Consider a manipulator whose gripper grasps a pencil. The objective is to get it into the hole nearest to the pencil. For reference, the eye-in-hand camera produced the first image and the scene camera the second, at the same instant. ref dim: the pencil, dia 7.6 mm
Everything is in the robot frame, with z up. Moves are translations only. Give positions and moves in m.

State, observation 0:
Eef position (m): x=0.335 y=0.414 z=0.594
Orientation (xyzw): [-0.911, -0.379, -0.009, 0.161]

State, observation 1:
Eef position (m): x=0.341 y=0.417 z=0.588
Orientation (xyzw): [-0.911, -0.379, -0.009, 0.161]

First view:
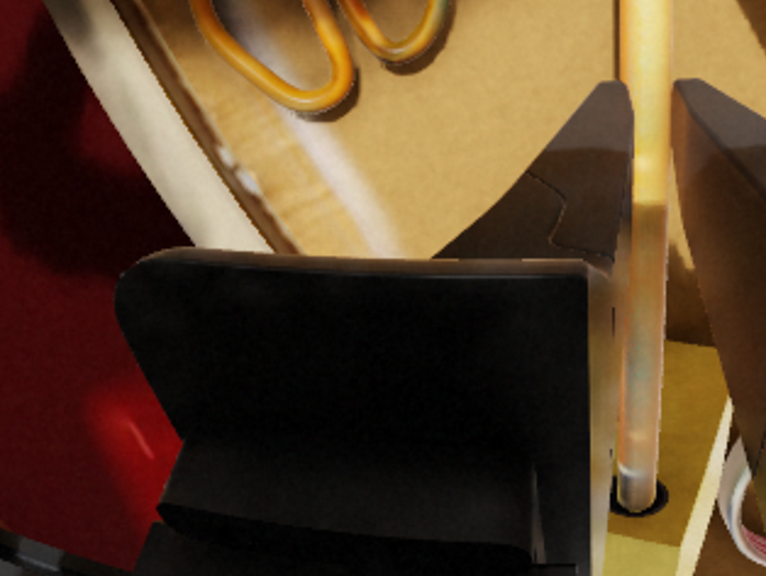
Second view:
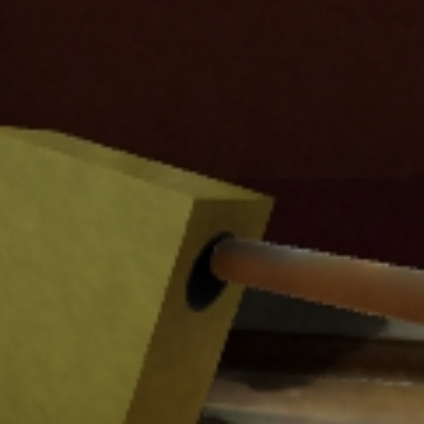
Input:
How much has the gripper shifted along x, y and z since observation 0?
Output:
x=0.006 y=0.003 z=-0.006
